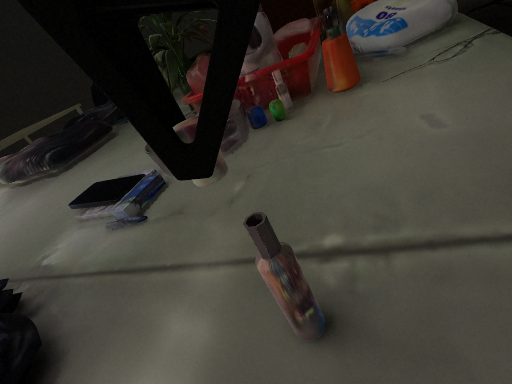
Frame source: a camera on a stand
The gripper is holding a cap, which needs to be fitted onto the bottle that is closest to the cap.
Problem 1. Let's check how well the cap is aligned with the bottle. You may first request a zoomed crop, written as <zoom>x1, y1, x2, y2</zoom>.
<zoom>130, 70, 340, 280</zoom>
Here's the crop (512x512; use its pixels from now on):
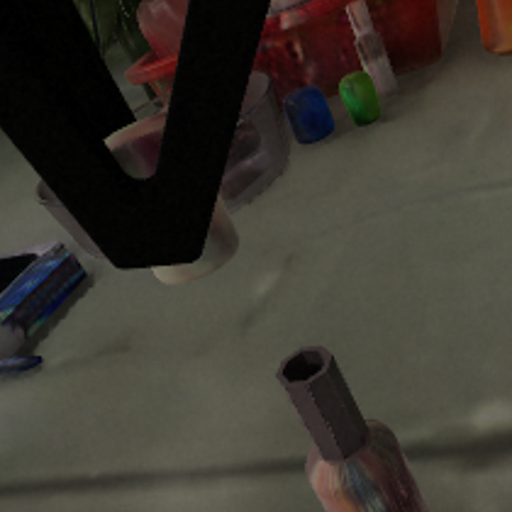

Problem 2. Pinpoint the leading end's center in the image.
[200, 261]

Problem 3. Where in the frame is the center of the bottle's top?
[303, 365]

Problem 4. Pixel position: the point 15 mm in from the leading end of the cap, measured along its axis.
[164, 189]

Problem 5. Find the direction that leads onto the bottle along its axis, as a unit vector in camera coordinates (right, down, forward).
[0.38, 0.77, 0.51]

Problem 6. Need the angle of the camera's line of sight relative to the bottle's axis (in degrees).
54

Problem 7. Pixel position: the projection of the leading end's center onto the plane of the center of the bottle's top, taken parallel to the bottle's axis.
[269, 383]

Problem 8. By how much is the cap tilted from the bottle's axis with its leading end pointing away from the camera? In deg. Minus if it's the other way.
-2

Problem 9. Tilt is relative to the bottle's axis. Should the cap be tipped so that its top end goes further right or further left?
left

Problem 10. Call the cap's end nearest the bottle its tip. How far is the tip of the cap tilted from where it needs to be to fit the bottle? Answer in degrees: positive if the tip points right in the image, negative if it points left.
-3°
